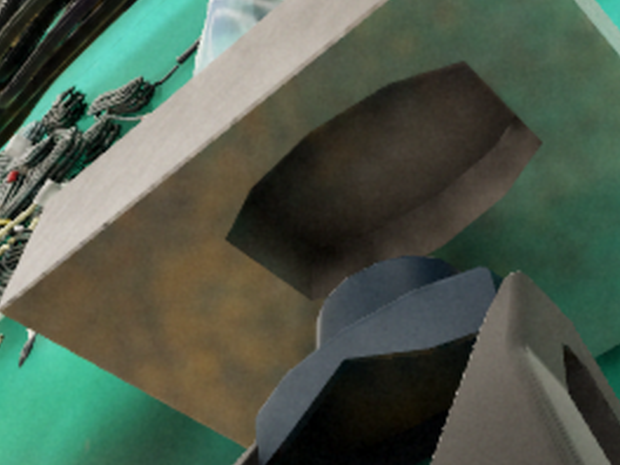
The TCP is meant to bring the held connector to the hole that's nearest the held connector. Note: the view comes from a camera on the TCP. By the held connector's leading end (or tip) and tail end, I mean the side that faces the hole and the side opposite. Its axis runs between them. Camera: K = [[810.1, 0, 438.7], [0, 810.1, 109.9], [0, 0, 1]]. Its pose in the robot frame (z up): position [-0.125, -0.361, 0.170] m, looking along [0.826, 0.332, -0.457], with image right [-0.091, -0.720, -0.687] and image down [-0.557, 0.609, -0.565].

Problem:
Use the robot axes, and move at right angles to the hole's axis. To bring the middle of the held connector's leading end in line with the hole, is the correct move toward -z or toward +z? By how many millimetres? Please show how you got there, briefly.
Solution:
Move to the right ≈ -0.6 mm, along [0.00, -0.73, -0.69]
Move away from the viewer ≈ -19.0 mm, along [0.00, 0.69, -0.73]
z: -0.6 × -0.69 + -19.0 × -0.73 = 14.3 mm
Final answer: 14.3 mm +z
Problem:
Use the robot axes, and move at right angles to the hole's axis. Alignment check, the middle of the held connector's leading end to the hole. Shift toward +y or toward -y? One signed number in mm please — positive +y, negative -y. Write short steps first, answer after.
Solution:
Move to the right ≈ -0.6 mm, along [0.00, -0.73, -0.69]
Move away from the viewer ≈ -19.0 mm, along [0.00, 0.69, -0.73]
y: -0.6 × -0.73 + -19.0 × 0.69 = -12.7 mm
Final answer: -12.7
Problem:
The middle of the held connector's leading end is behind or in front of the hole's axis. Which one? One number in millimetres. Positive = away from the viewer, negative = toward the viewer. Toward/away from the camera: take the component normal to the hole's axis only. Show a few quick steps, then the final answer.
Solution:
Leading end at x=389, y=297, hole at x=380, y=192
Gap along the axis ≈ 7.1 mm
Pushed straight in, it lands at x=388, y=269
Its miss has a component of 77.8 px away from the viewer
Scale that way ≈ 4.1 px/mm
Offset = 77.8 / 4.1 = 19.0 mm
Final answer: 19.0
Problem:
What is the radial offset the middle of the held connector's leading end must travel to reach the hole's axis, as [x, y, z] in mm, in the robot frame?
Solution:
[0.0, -12.7, 14.1]
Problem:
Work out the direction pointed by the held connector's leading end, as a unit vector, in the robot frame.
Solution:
[0.98, -0.01, 0.18]
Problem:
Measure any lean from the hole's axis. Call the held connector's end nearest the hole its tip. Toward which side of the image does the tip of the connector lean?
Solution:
Left
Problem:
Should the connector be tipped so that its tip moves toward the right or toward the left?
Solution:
Its tip should move toward the right.
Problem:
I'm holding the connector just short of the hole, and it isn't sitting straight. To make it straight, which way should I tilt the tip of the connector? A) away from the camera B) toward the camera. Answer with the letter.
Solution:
A
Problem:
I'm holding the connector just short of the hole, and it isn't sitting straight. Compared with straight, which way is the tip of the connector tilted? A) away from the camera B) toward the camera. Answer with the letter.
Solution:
B
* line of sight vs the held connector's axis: 55°
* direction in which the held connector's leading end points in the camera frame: [-0.21, -0.66, 0.72]
